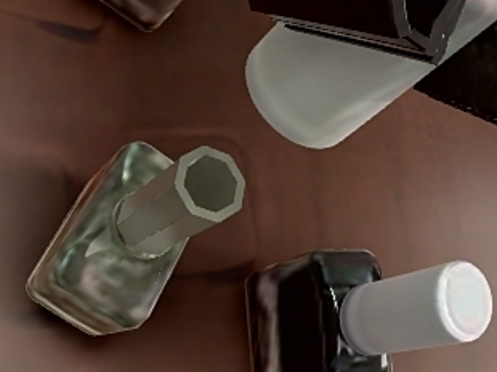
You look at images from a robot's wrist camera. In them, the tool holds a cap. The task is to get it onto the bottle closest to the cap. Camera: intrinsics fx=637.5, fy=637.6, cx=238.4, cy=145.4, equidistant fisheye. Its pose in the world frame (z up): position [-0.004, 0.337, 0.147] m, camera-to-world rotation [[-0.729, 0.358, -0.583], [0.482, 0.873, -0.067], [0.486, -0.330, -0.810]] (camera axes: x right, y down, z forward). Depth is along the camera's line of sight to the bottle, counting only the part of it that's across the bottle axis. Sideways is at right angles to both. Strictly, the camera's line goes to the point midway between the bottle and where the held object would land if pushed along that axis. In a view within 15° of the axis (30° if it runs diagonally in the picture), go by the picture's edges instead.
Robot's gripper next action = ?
Tilt the cap's back end 5° toward the bottom of the picture and 5° toward the viewer, pivoting on its leading end. Shift the cap 3.7 mm toward the bottom of the picture and 4.3 mm toward the viewer. Then slide it straight on.
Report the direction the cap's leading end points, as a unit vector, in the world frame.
[0.07, 0.10, -0.99]
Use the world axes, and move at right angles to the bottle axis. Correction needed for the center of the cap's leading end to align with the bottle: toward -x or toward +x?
+x
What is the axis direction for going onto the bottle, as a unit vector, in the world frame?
[0.00, 0.00, -1.00]
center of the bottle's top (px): [210, 183]
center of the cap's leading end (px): [300, 91]
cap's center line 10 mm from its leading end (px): [348, 48]
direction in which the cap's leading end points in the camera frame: [-0.49, 0.44, 0.75]
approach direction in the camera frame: [-0.49, 0.33, 0.81]
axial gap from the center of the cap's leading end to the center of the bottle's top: 23.4 mm
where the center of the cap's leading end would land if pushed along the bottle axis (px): [216, 150]
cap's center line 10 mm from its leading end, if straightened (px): [348, 57]
